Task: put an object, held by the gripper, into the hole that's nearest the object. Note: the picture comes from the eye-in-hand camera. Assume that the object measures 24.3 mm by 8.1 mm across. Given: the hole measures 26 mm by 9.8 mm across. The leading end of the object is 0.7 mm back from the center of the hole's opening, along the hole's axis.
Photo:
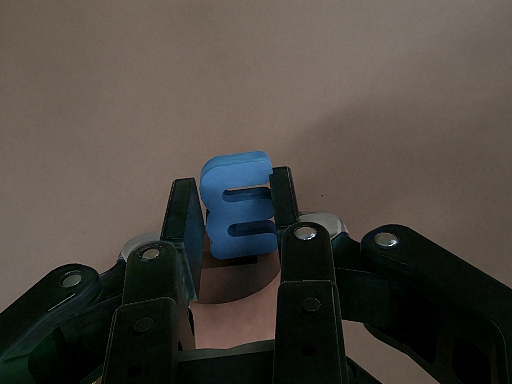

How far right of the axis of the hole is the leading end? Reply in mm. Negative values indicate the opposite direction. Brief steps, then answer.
Leading end at [245, 250], hole at [220, 258]
Gap along the axis ≈ 0.7 mm
Pushed straight in, it lands at [245, 251]
Its miss has a component of 25.5 px right
Scale that way ≈ 2.81 px/mm
Offset = 25.5 / 2.81 = 9.1 mm
Final answer: 9.1

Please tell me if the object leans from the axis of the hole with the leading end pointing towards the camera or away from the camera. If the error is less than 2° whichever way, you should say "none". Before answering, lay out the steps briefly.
If it were straight, the object would be seen about 52° from end-on
It's seen about 53° from end-on
Its back end leans 53 - 52 = 1° away from the camera, so its leading end points towards the camera
Final answer: none

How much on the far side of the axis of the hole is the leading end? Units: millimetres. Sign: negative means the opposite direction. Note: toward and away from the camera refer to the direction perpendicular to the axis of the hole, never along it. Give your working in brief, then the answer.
Leading end at [245, 250], hole at [220, 258]
Gap along the axis ≈ 0.7 mm
Pushed straight in, it lands at [245, 251]
Its miss has a component of 2.6 px away from the camera
Scale that way ≈ 1.74 px/mm
Offset = 2.6 / 1.74 = 1.5 mm
Final answer: 1.5

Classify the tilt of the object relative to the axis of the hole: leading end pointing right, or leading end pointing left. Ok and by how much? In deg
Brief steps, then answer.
Leading end at [245, 250]
30 mm back along its center line: [235, 176]
If it were straight, that would be at [235, 177]
The difference has a component of 0.2 px right
At about 3.08 px/mm, that's 0.2 / 3.08 = 0.1 mm
Its back end leans asin(0.1 / 30) = 0° that way
Final answer: 0°
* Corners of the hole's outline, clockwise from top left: [185, 253], [256, 246], [257, 263], [182, 270]
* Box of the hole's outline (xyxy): [182, 246, 257, 270]
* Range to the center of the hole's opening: 16.6 cm
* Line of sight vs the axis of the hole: 52°
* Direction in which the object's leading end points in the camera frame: [0.09, 0.86, 0.51]
